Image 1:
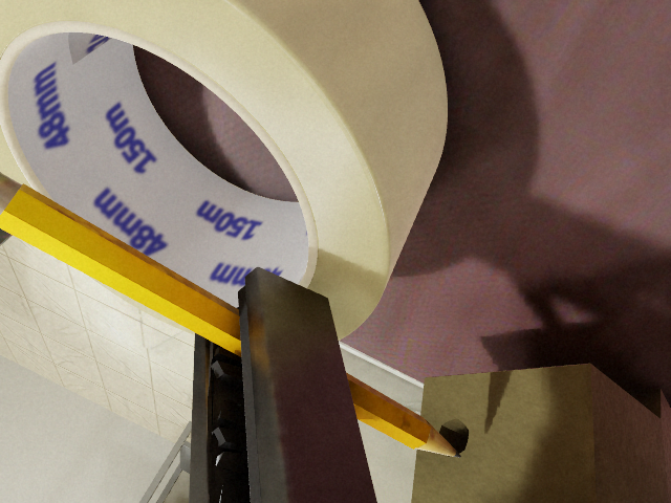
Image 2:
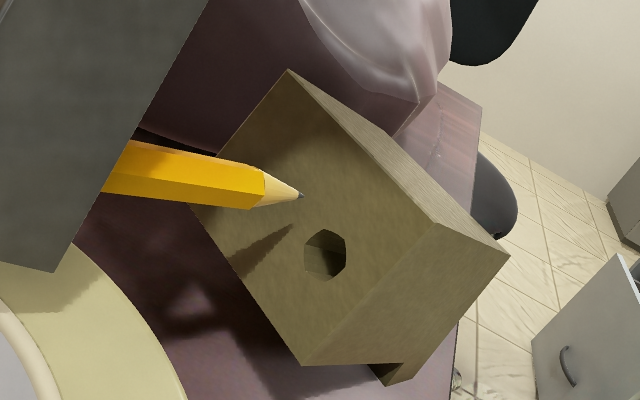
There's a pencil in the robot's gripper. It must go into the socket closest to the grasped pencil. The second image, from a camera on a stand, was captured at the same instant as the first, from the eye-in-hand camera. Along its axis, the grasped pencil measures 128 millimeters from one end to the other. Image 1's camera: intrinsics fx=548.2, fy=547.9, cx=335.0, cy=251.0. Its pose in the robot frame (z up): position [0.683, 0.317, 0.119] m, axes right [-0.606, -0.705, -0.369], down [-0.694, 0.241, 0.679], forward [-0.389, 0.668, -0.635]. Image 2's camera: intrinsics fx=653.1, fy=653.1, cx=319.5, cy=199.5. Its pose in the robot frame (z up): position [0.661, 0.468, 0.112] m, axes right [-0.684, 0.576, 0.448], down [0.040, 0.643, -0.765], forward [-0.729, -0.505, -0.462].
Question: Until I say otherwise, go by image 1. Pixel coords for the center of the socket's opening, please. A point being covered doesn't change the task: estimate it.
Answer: (452, 437)
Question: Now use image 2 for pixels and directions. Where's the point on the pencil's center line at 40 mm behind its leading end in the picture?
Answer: (147, 170)
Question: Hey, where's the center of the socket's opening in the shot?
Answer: (324, 255)
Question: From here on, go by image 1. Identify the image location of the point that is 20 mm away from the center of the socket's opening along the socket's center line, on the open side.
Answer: (409, 417)
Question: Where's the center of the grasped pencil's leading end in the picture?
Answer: (460, 456)
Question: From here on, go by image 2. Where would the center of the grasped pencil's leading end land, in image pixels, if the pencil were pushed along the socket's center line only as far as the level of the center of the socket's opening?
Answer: (323, 203)
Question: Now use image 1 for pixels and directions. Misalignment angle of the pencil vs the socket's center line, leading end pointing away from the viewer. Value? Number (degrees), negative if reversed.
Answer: -5
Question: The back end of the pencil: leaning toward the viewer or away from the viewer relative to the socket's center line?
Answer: away
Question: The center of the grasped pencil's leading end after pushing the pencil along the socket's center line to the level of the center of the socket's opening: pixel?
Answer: (476, 463)
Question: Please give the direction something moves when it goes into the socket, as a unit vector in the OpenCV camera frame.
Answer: [0.69, 0.46, 0.56]
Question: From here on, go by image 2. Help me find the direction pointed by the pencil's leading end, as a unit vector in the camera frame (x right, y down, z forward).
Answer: [0.54, 0.09, 0.84]
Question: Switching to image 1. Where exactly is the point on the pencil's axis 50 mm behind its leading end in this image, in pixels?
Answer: (320, 378)
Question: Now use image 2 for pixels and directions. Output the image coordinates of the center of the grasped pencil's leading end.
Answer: (303, 196)
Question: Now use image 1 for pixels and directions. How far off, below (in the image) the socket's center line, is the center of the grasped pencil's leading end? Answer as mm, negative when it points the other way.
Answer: 3.8
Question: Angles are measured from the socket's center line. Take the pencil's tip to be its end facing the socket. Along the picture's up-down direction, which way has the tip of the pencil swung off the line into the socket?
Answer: Downward
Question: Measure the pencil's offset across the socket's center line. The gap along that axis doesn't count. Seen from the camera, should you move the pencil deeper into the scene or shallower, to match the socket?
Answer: Deeper
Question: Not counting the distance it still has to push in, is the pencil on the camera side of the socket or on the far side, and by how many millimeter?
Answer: On the camera side, 9.9 mm.
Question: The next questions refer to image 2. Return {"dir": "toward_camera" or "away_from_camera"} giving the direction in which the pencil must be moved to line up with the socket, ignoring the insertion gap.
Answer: {"dir": "toward_camera"}
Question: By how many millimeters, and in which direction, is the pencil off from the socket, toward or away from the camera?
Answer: 3.8 mm away from the camera
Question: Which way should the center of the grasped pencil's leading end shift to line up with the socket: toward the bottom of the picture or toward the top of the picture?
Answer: down
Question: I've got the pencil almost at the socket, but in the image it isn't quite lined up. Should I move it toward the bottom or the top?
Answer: bottom
